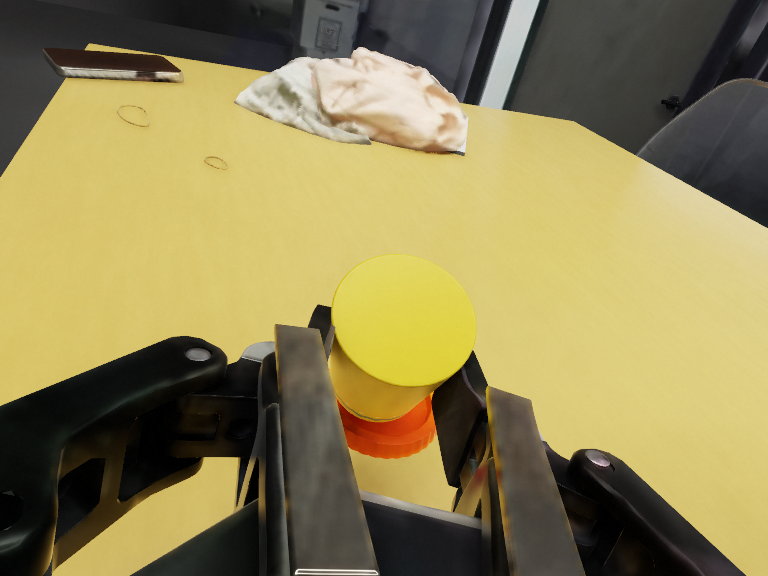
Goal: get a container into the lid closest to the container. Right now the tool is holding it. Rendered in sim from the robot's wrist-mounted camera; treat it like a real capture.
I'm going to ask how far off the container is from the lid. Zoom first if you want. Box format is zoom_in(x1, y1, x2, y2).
zoom_in(180, 220, 520, 560)
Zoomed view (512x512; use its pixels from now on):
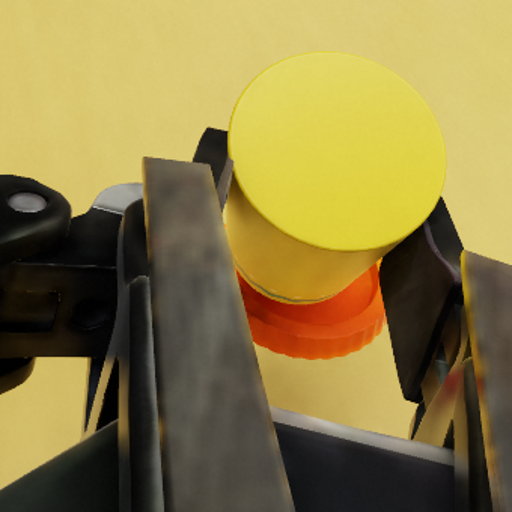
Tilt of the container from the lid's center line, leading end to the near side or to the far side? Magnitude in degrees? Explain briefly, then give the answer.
If it were straight, the container would be seen about 47° from end-on
It's seen about 22° from end-on
Its top leans 47 - 22 = 25° to the near side, so its leading end points to the far side
Final answer: Far side, 25°
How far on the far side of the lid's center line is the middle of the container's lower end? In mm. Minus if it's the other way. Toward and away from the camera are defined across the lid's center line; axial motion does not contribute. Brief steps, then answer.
Leading end at (296, 234), lid at (306, 261)
Gap along the axis ≈ 13.9 mm
Pushed straight in, it lands at (285, 273)
Its miss has a component of 17.5 px to the near side
Scale that way ≈ 2.84 px/mm
Offset = 17.5 / 2.84 = 6.2 mm
Final answer: -6.2
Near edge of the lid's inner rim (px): (289, 318)
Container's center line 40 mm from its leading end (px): (330, 163)
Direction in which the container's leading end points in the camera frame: [-0.18, 0.50, 0.85]
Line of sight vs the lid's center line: 45°
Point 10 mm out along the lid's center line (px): (314, 234)
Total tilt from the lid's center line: 25°
